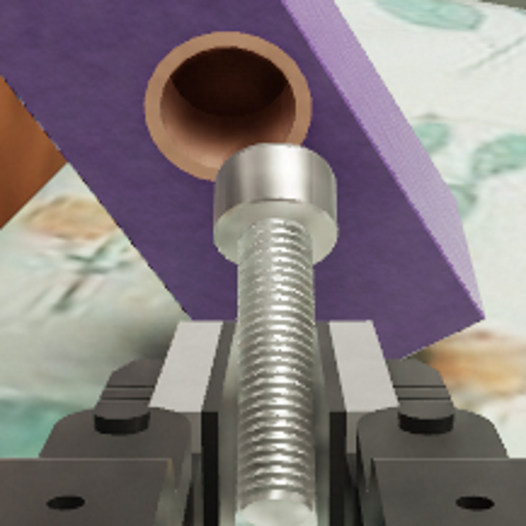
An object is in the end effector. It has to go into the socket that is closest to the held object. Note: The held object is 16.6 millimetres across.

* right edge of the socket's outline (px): [296, 110]
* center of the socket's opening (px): [228, 109]
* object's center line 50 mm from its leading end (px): [276, 510]
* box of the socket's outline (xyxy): [159, 46, 295, 169]
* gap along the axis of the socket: 22.1 mm
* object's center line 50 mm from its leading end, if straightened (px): [281, 407]
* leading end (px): [275, 179]
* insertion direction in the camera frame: [-0.01, -0.54, 0.84]
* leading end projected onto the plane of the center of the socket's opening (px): [273, 108]
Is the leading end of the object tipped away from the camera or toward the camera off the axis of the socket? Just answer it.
toward
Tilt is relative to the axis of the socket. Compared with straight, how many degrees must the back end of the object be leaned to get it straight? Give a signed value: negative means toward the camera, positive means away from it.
-21°
